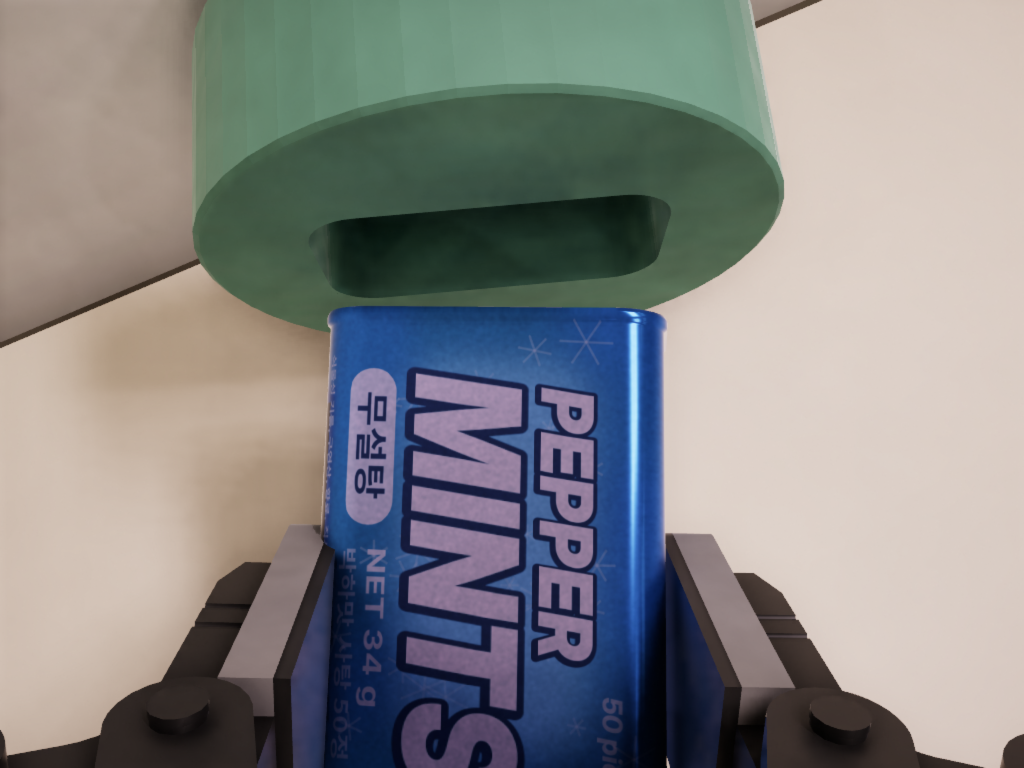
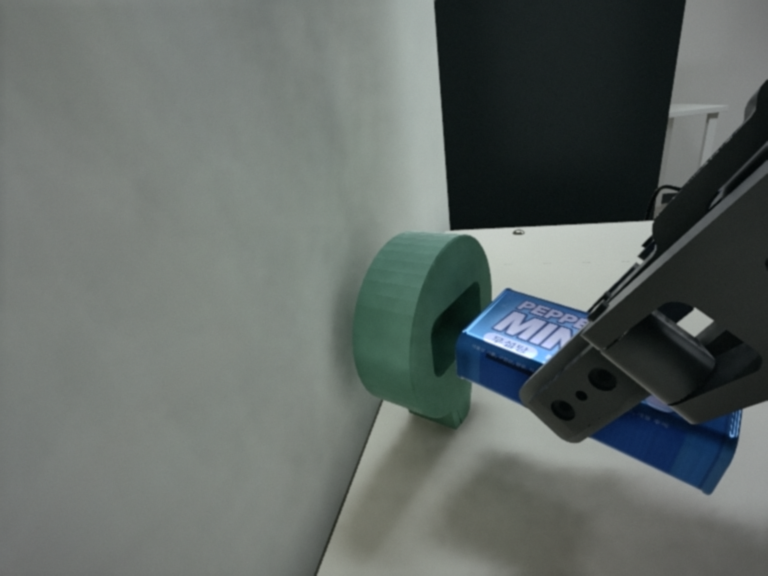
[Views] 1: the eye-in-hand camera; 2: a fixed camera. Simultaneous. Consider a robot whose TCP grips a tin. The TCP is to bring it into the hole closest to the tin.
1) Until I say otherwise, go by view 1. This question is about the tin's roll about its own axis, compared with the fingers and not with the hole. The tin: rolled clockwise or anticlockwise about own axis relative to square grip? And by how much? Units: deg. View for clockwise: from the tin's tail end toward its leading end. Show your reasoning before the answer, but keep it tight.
Across its leading end, its midline runs from [342, 325] to [667, 327]
Square in the fingers, that would run from [337, 319] to [664, 333]
So it's rolled about 9° anticlockwise
Final answer: anticlockwise, 9°
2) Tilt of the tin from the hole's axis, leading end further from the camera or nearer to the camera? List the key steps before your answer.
If it were straight, the tin would be seen about 71° from end-on
It's seen about 77° from end-on
Its tail end leans 77 - 71 = 6° further from the camera, so its leading end points nearer to the camera
Final answer: nearer
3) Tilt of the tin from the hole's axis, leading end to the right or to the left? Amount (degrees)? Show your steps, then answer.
Leading end at [501, 326]
50 mm back along its center line: [486, 728]
If it were straight, that would be at [540, 732]
The difference has a component of 54.8 px to the left
At about 8.43 px/mm, that's 54.8 / 8.43 = 6.5 mm
Its tail end leans asin(6.5 / 50) = 7° that way, so its leading end points to the right
Final answer: right, 7°
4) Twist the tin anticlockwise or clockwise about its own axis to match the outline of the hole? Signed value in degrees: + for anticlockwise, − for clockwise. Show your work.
Across its leading end, its midline runs from [342, 325] to [667, 327]
Matched to the hole, that would run from [338, 320] to [666, 332]
So it's rolled about 7° anticlockwise
Final answer: -7
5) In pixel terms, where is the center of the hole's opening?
[492, 251]
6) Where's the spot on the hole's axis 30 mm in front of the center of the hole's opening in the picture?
[513, 471]
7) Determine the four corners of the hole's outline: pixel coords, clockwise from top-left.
[298, 223], [680, 190], [651, 273], [337, 301]
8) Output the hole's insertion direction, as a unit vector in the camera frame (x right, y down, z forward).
[-0.09, -0.96, 0.28]
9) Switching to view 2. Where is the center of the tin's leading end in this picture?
[484, 330]
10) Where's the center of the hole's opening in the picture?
[458, 326]
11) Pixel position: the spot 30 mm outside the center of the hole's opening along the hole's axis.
[533, 342]
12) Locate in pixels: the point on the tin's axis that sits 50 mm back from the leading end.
[623, 384]
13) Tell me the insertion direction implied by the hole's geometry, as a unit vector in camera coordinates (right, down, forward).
[-0.81, -0.14, 0.56]
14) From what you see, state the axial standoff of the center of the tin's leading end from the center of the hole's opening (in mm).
10.9 mm
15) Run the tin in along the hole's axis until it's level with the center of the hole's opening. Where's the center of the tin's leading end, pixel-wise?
[459, 325]
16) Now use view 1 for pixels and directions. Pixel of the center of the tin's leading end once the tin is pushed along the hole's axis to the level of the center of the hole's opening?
[494, 249]
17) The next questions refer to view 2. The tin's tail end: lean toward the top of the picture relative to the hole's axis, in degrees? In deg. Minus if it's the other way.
-9
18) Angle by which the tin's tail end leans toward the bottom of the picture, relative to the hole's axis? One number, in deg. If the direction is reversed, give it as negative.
9
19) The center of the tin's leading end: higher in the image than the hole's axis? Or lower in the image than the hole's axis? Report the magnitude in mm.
higher, 0.5 mm
